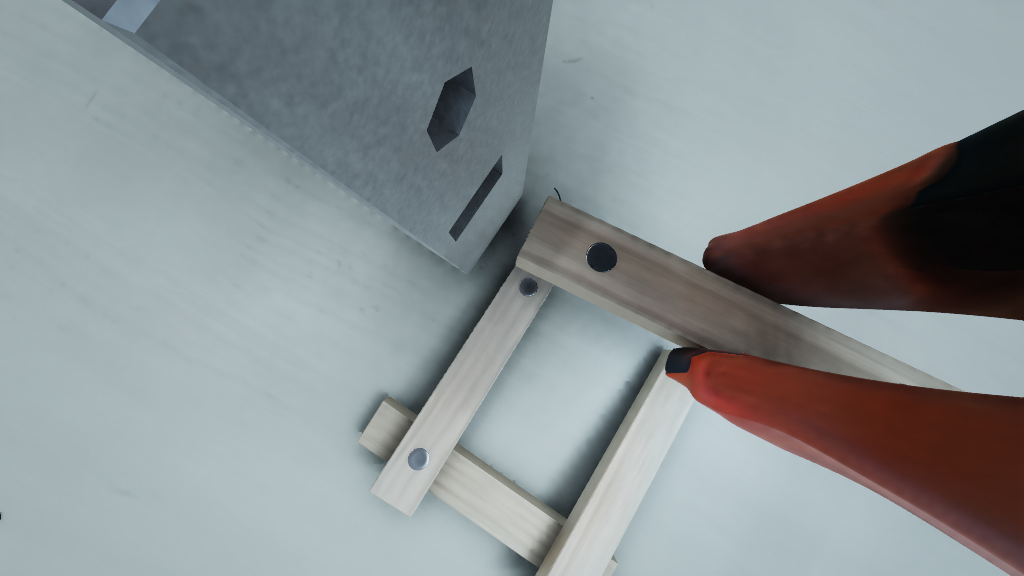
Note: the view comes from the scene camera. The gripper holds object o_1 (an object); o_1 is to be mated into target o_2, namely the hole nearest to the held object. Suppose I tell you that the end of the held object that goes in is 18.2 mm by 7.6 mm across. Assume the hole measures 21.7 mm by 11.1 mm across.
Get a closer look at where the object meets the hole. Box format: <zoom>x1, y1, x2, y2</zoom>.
<zoom>400, 100, 790, 490</zoom>
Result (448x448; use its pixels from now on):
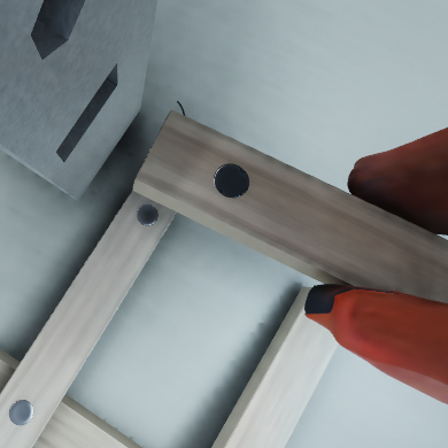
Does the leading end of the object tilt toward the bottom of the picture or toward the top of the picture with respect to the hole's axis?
Down
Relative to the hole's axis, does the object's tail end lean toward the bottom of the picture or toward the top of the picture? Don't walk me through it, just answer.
Up
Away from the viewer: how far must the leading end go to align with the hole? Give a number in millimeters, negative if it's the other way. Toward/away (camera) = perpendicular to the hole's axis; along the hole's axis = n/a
-2.7
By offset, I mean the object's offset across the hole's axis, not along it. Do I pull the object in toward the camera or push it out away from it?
Pull it in toward the camera, 2.7 mm.
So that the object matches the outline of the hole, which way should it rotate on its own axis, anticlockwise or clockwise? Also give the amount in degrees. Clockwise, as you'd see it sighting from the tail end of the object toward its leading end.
11 degrees anticlockwise
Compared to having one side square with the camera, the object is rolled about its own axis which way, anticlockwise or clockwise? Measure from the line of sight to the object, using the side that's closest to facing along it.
Clockwise
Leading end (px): [151, 150]
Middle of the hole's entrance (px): [89, 115]
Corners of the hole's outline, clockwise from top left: [117, 61], [117, 84], [64, 162], [55, 151]
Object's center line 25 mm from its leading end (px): [255, 200]
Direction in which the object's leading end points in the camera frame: [-0.90, -0.44, 0.05]
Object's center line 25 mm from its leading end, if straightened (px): [246, 213]
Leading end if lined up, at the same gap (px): [147, 154]
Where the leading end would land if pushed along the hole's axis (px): [94, 112]
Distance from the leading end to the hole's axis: 3.0 mm
